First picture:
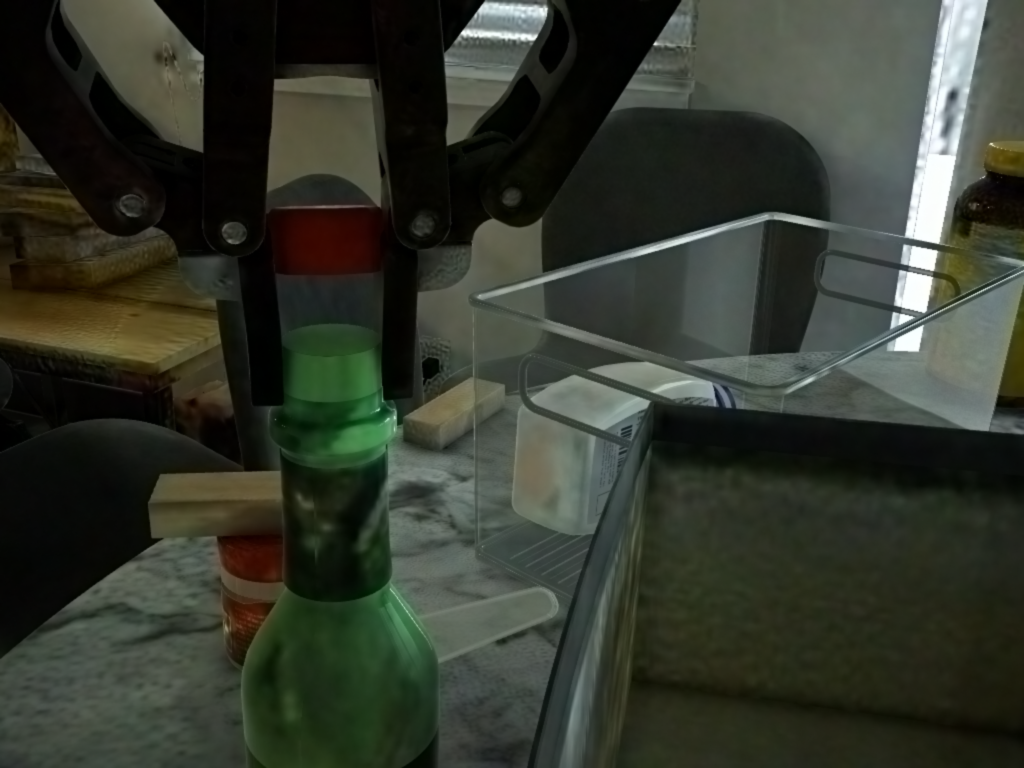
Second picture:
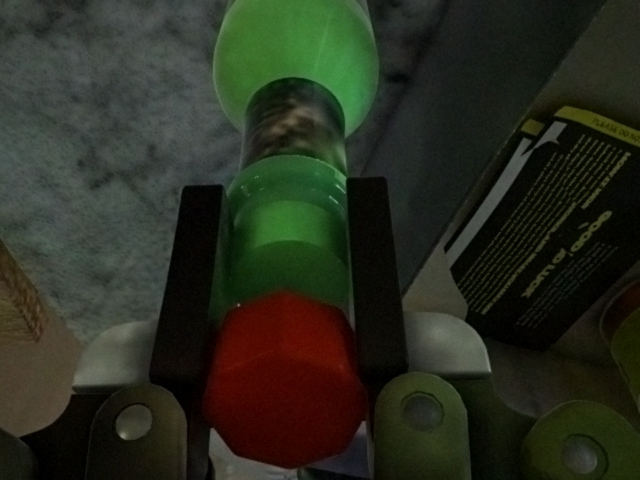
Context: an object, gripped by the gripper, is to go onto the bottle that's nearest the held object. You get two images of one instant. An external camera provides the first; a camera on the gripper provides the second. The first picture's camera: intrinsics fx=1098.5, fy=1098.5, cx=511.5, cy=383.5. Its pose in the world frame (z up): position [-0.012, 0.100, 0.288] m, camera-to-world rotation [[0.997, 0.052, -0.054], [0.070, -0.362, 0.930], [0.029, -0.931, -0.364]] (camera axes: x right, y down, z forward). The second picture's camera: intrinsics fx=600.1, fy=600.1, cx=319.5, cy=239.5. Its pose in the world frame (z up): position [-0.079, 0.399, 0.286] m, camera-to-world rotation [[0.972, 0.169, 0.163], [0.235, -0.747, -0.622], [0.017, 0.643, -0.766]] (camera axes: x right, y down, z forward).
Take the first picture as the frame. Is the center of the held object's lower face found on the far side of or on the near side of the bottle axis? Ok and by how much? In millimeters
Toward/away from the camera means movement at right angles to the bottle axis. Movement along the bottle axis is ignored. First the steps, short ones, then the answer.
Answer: The first picture: leading end at (328,270), bottle at (331,339)
The second picture: leading end at (288,354), bottle at (290,286)
Let g be the gap along the axis, d the offset away from the first picture's camera, and s the offset to the right in the first picture
s ≈ -0.1 mm
In the first picture it looks 14.6 mm out along the axis: 0.95 g + 0.33 d = 14.6
In the second picture it looks 11.0 mm out along the axis: 0.7 g - 0.71 d - 0.03 s = 11.0
Solving: g = 15.5 mm, d = -0.3 mm
Answer: near side, 0.3 mm
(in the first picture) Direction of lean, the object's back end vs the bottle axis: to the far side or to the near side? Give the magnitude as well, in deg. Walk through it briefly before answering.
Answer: If it were straight, the object would be seen about 74° from end-on
It's seen about 86° from end-on
Its back end leans 86 - 74 = 12° to the far side, so its leading end points to the near side
Answer: far side, 12°
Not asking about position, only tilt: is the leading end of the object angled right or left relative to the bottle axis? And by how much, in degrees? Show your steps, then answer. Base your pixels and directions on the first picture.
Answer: Leading end at (328,270)
10 mm back along its center line: (326,223)
If it were straight, that would be at (326,224)
The difference has a component of 0.5 px left
At about 4.81 px/mm, that's 0.5 / 4.81 = 0.1 mm
Its back end leans asin(0.1 / 10) = 1° that way, so its leading end points right
Answer: right, 1°
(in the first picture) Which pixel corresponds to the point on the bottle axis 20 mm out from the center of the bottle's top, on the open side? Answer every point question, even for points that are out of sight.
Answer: (328,249)
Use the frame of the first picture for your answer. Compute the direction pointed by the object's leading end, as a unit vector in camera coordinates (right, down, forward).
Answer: [0.01, 0.98, 0.18]
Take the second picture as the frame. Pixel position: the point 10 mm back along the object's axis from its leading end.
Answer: (285,398)
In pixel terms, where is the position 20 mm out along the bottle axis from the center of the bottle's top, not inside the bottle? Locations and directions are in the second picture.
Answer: (288,376)
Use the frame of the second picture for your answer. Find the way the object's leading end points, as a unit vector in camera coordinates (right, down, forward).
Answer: [-0.01, -0.48, 0.88]
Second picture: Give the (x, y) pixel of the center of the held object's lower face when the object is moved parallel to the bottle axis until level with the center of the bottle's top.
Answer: (290,286)
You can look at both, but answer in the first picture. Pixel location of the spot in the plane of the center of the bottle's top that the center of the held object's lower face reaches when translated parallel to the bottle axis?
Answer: (330,339)
